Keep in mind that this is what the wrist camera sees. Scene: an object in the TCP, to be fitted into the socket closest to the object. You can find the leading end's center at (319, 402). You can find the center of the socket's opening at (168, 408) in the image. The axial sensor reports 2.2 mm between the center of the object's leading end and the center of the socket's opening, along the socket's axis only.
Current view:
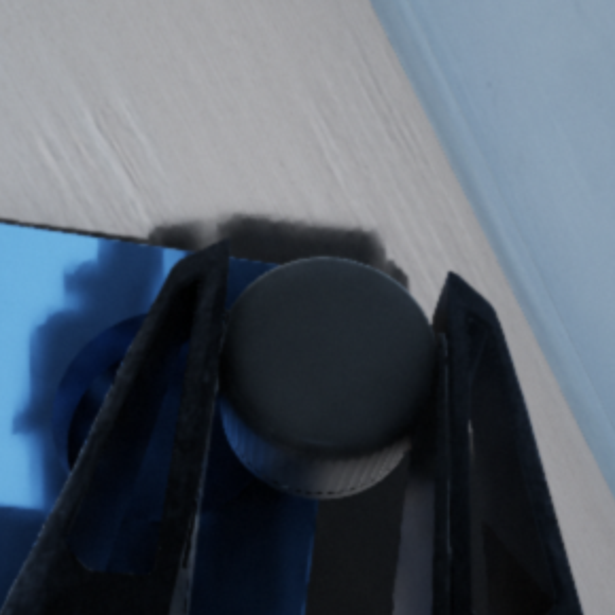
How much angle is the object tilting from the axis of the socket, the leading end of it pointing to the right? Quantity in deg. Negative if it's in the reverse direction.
1

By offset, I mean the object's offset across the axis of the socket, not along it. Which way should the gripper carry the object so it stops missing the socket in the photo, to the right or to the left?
It should carry it to the left.

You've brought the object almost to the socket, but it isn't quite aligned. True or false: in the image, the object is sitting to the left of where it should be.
False
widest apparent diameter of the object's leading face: 195 px
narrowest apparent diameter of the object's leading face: 181 px
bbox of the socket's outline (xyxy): [51, 310, 280, 520]
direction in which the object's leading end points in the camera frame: [-0.08, 0.48, 0.88]
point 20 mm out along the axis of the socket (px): (156, 349)
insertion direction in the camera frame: [-0.09, 0.49, 0.87]
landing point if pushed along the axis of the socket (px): (318, 408)
